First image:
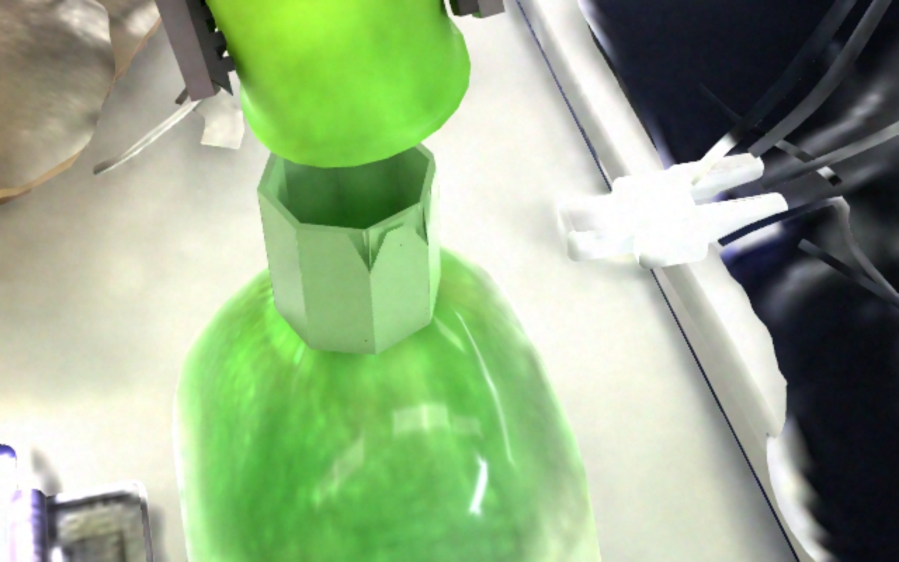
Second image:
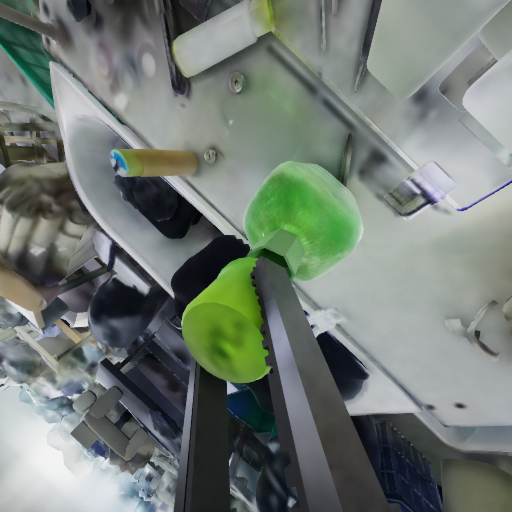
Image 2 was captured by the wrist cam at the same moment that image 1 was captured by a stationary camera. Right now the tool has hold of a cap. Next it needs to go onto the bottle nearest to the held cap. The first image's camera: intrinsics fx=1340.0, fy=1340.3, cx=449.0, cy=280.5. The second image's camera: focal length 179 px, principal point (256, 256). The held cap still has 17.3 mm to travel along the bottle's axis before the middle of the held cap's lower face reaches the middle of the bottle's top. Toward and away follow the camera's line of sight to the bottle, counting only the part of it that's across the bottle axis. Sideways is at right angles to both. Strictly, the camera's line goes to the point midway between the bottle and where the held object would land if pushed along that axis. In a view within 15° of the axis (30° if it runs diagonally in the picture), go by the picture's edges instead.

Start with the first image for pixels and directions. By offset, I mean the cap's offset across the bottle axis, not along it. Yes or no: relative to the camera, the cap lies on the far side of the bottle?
Yes

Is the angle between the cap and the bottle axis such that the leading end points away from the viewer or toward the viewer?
away

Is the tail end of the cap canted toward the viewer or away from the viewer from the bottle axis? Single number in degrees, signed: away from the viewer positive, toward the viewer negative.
-4.2

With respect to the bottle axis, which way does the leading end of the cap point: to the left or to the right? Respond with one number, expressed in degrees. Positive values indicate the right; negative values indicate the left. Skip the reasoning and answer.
8.1

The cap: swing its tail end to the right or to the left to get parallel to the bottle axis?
right
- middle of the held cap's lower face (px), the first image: (357, 85)
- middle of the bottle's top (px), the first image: (348, 173)
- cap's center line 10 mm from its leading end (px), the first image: (344, 37)
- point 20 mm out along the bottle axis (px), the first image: (339, 77)
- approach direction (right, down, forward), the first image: [0.02, 0.70, 0.72]
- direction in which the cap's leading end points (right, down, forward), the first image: [0.15, 0.62, 0.77]
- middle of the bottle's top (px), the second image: (266, 271)
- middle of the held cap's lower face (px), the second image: (252, 293)
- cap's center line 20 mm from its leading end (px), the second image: (233, 318)
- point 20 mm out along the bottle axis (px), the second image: (252, 292)
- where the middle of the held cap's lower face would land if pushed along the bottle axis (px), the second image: (264, 274)
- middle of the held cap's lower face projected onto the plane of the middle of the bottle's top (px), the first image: (364, 167)
